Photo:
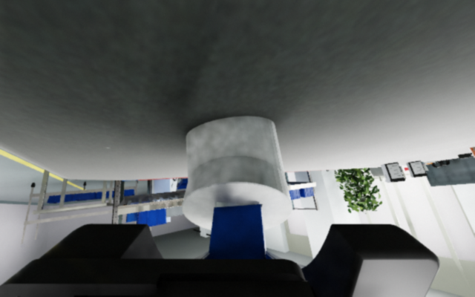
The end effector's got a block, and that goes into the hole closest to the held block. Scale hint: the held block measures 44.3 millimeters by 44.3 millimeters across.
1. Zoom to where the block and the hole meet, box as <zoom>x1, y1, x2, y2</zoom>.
<zoom>210, 170, 310, 270</zoom>
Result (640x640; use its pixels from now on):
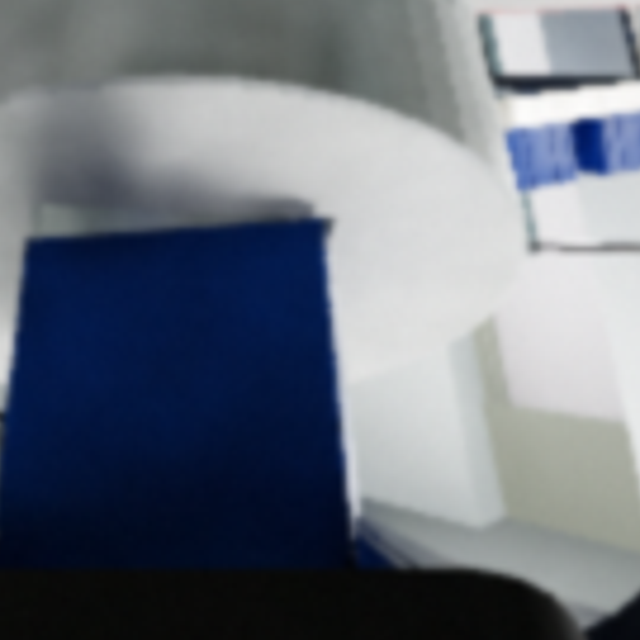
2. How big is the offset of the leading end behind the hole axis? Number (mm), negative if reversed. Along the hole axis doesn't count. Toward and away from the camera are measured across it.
0.4
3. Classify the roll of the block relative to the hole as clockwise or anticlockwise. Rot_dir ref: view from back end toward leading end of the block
Anticlockwise
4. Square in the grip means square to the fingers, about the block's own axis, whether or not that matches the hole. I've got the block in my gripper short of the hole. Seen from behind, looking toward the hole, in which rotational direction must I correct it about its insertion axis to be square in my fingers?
Clockwise
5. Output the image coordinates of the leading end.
(195, 292)
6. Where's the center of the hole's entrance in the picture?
(172, 280)
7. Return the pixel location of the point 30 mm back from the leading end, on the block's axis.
(195, 505)
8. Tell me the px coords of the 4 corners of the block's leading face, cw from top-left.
(23, 237), (323, 216), (342, 339), (91, 353)
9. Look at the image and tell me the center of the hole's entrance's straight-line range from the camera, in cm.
18.2 cm
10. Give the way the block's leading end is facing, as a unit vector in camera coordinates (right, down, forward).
[0.01, -0.70, 0.72]
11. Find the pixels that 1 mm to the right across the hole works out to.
6.2
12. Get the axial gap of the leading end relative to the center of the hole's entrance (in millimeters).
1.8 mm
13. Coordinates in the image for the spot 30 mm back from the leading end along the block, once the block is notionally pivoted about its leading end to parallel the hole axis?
(196, 504)
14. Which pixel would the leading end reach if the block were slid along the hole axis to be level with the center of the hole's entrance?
(194, 281)
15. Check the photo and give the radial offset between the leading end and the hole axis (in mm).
3.6 mm
